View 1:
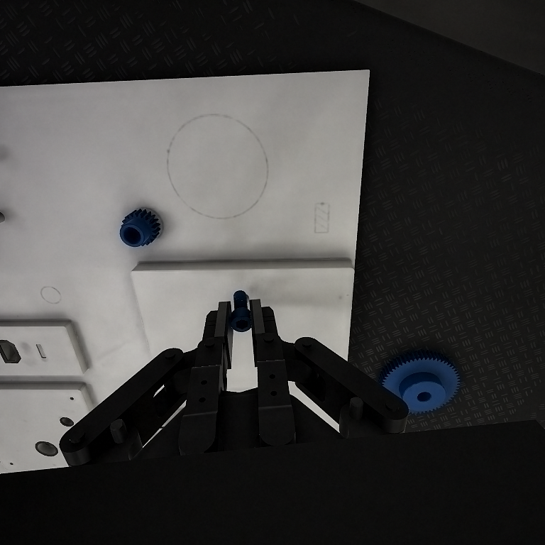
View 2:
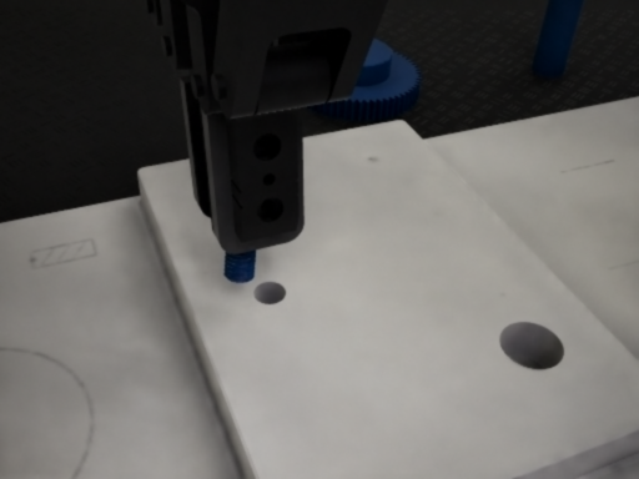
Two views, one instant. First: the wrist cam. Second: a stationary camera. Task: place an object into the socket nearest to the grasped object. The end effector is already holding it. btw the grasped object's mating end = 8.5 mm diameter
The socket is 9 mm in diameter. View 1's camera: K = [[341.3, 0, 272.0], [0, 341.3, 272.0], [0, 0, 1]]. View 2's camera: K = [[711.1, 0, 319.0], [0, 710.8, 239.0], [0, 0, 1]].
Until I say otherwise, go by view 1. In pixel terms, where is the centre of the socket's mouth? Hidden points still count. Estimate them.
(242, 298)
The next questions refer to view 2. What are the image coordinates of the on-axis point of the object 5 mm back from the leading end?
(239, 259)
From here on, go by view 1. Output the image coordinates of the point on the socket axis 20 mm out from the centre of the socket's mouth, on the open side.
(239, 315)
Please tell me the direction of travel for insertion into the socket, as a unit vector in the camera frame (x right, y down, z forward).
[0.04, -0.45, 0.89]
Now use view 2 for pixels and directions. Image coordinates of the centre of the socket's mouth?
(269, 292)
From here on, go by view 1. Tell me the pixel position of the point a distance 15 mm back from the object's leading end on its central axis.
(240, 309)
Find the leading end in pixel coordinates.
(239, 294)
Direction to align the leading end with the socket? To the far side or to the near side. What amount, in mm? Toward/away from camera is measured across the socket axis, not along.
8 mm to the far side
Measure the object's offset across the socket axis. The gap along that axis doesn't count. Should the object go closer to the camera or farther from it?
Farther
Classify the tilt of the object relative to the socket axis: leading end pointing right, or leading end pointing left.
left
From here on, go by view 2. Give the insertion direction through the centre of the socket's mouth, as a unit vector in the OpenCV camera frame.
[-0.04, 0.77, 0.64]
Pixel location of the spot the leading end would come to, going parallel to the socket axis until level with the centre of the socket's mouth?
(240, 300)
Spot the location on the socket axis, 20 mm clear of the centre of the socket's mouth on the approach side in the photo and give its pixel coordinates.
(269, 238)
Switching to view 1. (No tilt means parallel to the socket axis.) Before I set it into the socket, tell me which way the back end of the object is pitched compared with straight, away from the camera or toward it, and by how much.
Away from the camera by 4°
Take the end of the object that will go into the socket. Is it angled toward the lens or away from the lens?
Toward the lens
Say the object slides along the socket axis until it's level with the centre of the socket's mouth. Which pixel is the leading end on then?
(241, 287)
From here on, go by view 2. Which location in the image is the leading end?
(239, 275)
